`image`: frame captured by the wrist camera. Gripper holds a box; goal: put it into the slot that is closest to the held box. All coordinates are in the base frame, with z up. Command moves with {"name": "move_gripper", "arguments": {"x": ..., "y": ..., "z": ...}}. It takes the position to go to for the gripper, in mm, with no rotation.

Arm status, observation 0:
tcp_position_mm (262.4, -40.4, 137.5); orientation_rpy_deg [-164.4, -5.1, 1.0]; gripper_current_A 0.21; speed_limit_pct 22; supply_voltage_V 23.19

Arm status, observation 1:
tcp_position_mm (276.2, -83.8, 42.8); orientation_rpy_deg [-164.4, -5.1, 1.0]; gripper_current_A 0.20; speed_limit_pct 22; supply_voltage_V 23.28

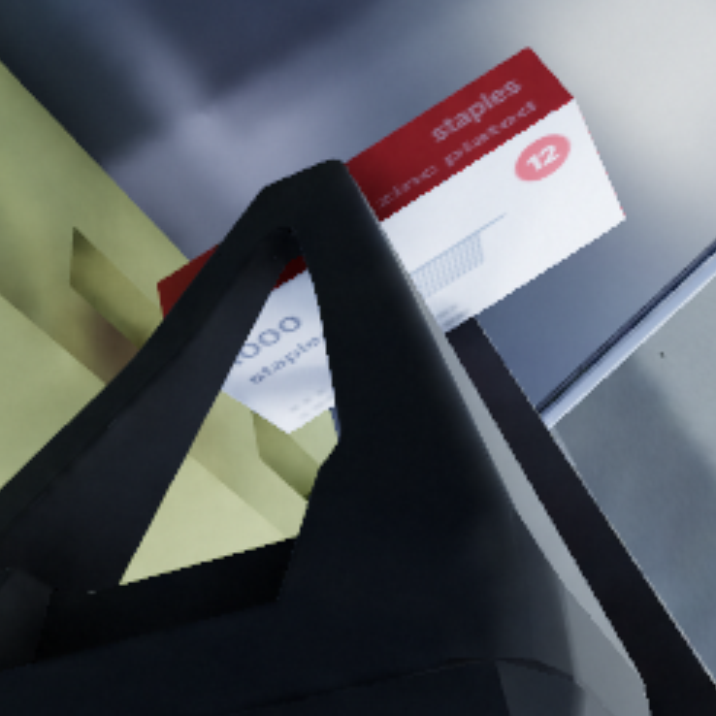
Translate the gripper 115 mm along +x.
{"name": "move_gripper", "arguments": {"x": 391.2, "y": -83.8, "z": 42.8}}
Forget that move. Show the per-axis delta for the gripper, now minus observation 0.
(13.8, -43.4, -94.7)
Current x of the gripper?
276.2 mm
